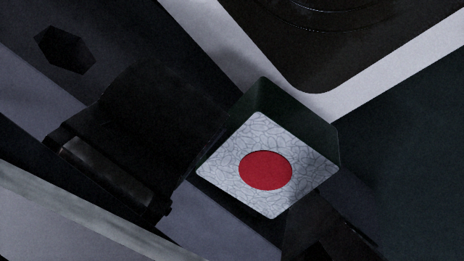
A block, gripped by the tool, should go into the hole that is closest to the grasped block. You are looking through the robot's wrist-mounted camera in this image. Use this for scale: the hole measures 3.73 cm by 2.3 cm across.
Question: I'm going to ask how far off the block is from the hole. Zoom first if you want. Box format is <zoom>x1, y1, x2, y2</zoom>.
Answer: <zoom>140, 40, 340, 240</zoom>
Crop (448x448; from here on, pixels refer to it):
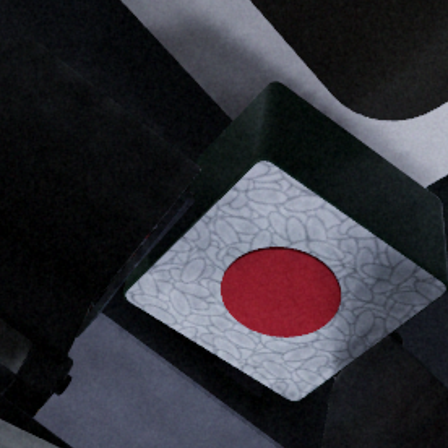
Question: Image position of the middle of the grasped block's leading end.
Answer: (217, 308)
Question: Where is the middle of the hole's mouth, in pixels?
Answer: (190, 296)
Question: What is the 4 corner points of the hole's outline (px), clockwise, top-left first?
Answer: (124, 196), (274, 314), (260, 401), (91, 273)
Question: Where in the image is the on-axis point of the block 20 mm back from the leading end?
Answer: (291, 243)
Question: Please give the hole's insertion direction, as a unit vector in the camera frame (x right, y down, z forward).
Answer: [-0.64, 0.57, 0.51]
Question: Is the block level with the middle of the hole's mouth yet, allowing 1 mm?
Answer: no
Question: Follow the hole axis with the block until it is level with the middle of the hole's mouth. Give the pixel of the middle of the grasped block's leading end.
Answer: (199, 322)
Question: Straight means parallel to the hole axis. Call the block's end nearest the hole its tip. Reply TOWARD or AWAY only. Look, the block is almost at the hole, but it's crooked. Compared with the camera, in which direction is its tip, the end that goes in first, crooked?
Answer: AWAY
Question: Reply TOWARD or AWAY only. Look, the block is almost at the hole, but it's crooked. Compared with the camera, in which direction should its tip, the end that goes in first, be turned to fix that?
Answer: TOWARD
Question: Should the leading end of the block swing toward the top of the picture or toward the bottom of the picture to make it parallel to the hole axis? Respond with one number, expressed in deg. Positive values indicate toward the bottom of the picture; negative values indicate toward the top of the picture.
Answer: -2
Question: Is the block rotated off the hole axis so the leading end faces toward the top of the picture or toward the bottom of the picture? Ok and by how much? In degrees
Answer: down, 2°
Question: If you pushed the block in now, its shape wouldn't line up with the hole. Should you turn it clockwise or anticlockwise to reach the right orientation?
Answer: Turn it clockwise.
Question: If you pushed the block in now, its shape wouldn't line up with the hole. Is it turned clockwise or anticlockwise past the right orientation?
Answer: It's turned anticlockwise past it.
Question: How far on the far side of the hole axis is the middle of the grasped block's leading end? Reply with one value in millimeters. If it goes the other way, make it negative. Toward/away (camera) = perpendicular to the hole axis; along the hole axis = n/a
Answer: -2.9
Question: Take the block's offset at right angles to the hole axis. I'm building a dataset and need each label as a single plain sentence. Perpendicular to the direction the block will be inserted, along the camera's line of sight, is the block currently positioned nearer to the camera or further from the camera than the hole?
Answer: It is positioned nearer to the camera.
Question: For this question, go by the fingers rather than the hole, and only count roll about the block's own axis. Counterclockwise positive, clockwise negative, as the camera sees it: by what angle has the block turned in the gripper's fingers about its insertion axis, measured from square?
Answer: 10°
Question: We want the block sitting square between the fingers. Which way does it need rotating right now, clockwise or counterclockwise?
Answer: It needs rotating clockwise, by 10°.
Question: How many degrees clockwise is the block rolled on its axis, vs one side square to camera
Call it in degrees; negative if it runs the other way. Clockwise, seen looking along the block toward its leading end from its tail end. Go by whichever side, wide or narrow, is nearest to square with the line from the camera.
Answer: -26
